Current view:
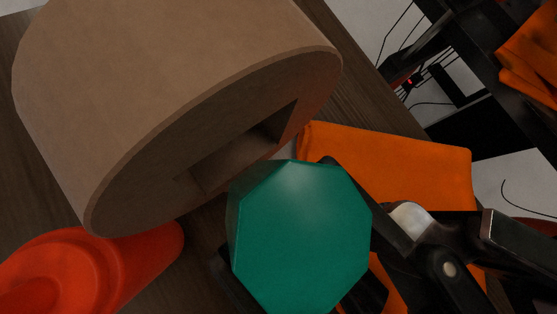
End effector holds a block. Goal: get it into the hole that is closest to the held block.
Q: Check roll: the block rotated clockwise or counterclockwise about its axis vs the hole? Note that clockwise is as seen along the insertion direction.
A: Counterclockwise
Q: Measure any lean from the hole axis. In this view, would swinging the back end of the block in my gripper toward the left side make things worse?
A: No
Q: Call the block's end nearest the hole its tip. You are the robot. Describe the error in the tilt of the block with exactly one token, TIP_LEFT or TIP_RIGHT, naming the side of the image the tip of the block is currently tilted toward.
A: TIP_LEFT
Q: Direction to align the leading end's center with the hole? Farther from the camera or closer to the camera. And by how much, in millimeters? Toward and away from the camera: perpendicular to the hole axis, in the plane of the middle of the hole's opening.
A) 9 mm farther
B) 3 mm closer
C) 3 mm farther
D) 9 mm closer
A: A
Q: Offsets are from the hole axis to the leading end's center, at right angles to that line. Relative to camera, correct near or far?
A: Far
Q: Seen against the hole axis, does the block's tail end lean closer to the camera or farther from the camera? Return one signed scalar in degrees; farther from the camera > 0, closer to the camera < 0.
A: 17
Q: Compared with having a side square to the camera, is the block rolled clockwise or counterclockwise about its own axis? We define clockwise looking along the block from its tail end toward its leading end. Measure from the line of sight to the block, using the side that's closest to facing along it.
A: Clockwise
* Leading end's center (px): (251, 174)
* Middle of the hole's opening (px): (243, 156)
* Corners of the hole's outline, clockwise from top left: (171, 178), (298, 97), (277, 145), (206, 195)
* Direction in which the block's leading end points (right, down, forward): [-0.60, -0.79, -0.16]
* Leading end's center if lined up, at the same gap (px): (257, 174)
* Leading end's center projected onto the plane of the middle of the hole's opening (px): (235, 153)
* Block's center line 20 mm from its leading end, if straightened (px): (289, 224)
